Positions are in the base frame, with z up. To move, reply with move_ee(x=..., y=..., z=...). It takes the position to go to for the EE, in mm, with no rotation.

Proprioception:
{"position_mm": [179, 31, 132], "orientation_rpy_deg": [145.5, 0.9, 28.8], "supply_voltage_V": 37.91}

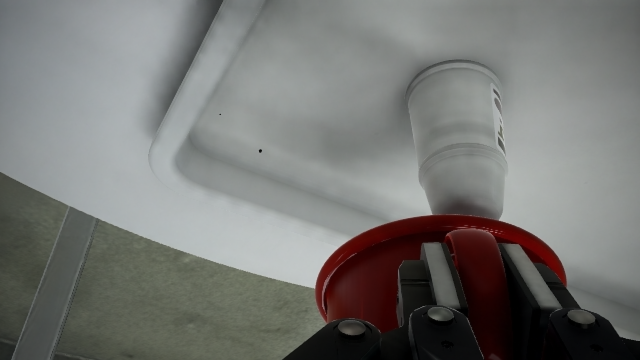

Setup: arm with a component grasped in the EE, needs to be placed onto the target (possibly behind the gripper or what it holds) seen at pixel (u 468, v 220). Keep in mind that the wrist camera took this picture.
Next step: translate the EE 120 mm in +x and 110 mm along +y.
move_ee(x=299, y=141, z=132)
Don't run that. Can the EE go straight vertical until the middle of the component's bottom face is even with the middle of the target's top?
move_ee(x=179, y=31, z=102)
